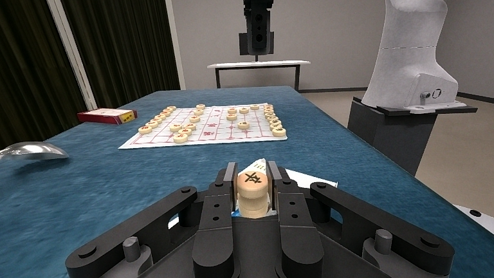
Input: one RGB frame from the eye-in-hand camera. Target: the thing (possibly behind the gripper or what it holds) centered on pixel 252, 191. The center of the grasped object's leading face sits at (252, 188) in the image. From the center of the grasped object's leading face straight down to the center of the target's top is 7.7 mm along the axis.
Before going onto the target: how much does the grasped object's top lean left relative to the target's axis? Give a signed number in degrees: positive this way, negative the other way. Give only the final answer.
0
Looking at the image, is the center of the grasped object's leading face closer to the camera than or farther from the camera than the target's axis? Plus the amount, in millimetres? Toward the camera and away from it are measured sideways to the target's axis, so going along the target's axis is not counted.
closer, 6 mm
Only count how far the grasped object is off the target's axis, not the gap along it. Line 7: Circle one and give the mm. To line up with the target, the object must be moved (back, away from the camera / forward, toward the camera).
Back, away from the camera, 6 mm
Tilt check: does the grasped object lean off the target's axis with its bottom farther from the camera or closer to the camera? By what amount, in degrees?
0°
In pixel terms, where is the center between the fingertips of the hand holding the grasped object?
(252, 176)
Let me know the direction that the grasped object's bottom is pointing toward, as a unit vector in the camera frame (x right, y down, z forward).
[0.04, 0.92, 0.40]
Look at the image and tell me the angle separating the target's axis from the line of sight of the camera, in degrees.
51°
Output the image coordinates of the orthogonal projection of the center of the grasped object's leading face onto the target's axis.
(252, 184)
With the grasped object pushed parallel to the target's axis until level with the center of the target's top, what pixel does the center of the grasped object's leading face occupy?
(252, 196)
